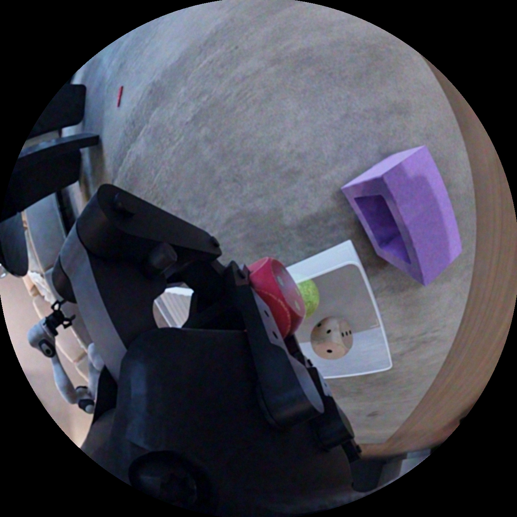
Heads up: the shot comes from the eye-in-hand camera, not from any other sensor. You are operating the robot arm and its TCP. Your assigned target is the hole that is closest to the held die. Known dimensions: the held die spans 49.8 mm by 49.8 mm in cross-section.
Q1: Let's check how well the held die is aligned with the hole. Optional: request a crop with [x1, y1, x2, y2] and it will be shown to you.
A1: [210, 140, 500, 430]
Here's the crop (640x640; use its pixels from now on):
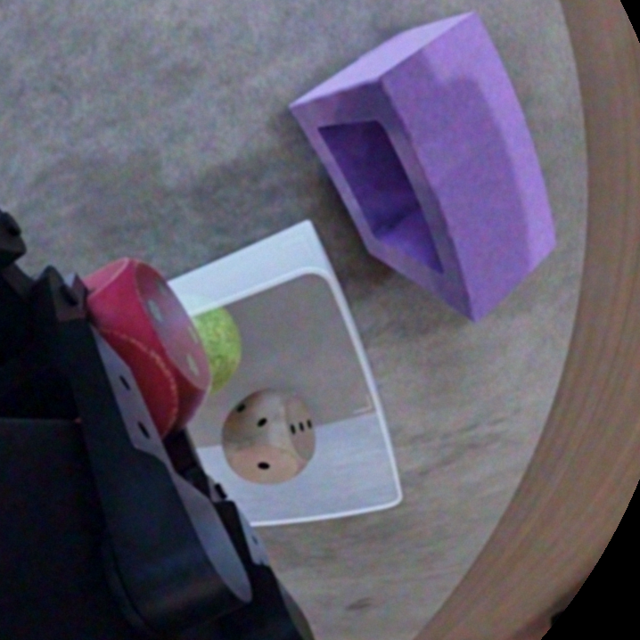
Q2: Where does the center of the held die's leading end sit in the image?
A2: [176, 323]
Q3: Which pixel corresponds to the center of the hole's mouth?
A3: [378, 191]
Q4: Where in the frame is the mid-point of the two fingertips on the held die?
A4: [105, 369]
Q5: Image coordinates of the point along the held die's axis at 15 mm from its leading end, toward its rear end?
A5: [137, 345]
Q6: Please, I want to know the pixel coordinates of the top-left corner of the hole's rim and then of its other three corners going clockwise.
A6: [315, 127], [379, 119], [445, 276], [374, 237]
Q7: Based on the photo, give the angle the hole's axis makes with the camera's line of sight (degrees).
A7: 68.8
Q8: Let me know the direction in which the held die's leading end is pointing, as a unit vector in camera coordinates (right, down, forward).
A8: [0.80, -0.51, -0.32]
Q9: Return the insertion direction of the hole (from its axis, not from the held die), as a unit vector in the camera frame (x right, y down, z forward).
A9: [0.79, -0.54, -0.29]
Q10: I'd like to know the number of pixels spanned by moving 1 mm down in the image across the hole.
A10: 2.9
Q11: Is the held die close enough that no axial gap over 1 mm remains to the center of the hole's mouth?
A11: no
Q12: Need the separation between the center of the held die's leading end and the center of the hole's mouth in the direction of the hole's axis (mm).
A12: 82.7
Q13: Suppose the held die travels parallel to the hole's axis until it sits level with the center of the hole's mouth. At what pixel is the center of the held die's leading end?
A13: [392, 180]
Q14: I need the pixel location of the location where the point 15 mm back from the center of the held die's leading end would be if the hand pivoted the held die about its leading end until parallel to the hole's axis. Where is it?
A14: [137, 346]
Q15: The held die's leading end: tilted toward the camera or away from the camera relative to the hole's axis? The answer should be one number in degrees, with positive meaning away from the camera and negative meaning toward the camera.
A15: -1.3
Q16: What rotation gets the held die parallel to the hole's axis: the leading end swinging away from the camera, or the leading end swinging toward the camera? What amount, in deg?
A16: 1.3 degrees away
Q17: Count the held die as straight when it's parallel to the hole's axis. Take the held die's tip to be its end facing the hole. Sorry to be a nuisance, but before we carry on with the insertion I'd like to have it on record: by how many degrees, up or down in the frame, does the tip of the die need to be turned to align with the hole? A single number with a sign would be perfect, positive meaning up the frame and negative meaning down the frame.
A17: +1.6°
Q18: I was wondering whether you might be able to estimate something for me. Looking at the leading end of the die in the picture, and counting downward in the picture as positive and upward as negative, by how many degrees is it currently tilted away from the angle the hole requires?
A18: +1.6°
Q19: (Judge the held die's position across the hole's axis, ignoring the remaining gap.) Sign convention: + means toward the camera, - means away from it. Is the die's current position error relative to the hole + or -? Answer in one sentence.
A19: The error is +.
